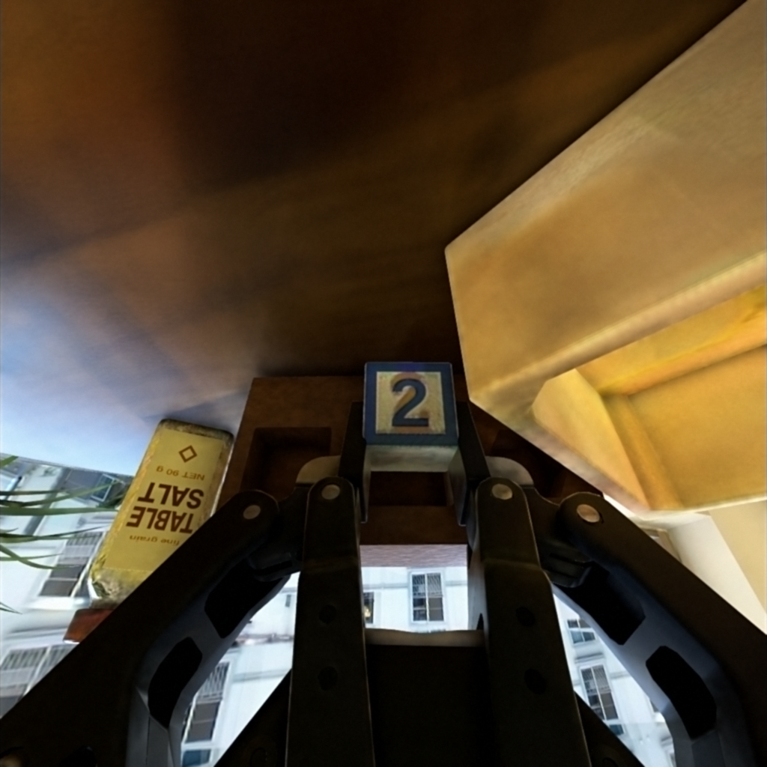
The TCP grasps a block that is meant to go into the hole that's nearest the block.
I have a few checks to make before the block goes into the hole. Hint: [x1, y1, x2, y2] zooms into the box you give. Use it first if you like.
[340, 350, 530, 540]
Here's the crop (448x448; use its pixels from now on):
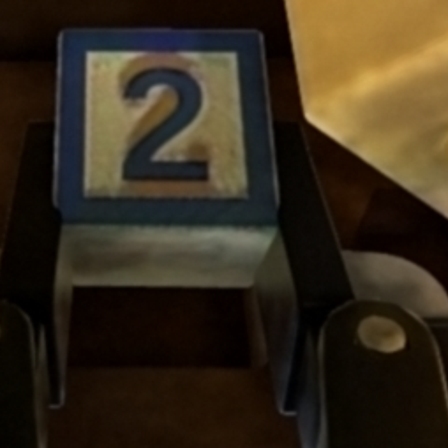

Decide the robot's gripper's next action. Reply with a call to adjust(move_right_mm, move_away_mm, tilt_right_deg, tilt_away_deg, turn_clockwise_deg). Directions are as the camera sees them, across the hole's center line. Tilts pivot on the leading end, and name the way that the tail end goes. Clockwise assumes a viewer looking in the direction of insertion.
adjust(0.4, -8.1, -1, 9, -1)
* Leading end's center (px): [158, 197]
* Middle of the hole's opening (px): [156, 266]
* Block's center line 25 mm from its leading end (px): [164, 136]
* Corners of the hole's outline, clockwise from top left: [61, 179], [245, 177], [268, 367], [54, 369]
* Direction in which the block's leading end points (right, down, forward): [0.02, 0.47, 0.88]
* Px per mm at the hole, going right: 5.8
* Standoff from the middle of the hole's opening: 10 mm
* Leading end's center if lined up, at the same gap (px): [158, 241]
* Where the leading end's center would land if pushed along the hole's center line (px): [156, 223]
